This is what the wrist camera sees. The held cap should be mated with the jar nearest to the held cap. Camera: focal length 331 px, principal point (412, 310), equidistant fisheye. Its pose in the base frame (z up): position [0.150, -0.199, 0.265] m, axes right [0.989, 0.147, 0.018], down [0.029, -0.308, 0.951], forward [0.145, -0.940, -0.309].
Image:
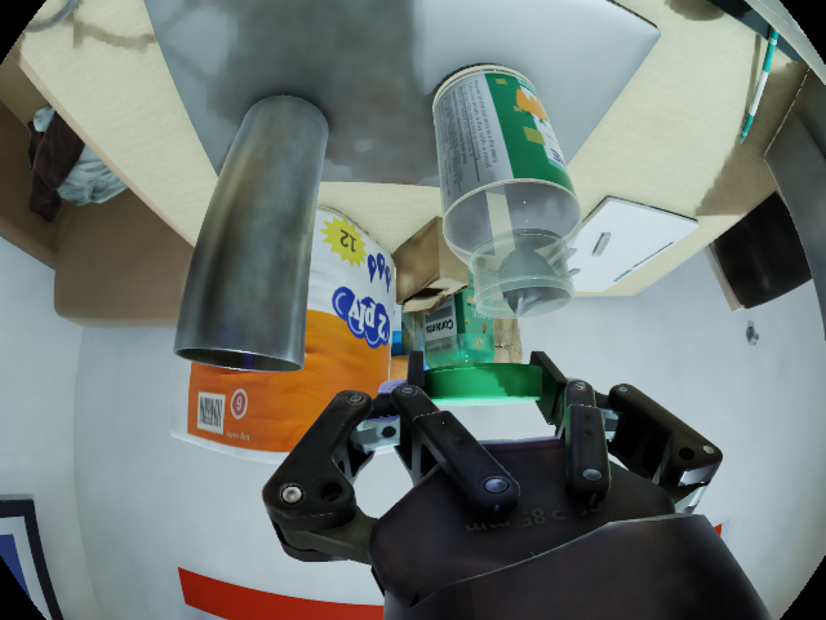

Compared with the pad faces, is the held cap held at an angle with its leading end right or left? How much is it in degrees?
0°

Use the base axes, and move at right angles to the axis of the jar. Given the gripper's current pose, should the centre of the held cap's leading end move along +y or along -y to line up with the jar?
+y

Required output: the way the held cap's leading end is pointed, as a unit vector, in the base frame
[0.04, -0.02, -1.00]

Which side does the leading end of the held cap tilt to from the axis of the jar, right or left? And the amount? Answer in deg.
Right, 1°

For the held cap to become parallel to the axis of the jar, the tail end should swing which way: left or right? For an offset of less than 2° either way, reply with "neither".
neither

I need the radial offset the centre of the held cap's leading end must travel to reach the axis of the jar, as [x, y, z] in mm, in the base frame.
[25.2, 5.6, 0.0]

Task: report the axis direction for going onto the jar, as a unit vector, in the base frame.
[0.00, 0.00, -1.00]

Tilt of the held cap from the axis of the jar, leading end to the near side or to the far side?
Far side

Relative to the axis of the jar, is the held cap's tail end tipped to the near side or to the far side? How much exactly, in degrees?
Near side, 2°

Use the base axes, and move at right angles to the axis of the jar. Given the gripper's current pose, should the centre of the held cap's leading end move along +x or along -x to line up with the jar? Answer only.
+x
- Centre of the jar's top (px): (525, 304)
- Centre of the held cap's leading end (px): (481, 374)
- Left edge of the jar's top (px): (476, 309)
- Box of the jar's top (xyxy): [475, 285, 573, 318]
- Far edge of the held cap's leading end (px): (485, 381)
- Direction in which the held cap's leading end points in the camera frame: [0.02, -0.94, 0.34]
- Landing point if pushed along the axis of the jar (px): (476, 306)
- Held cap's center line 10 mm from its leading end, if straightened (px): (482, 394)
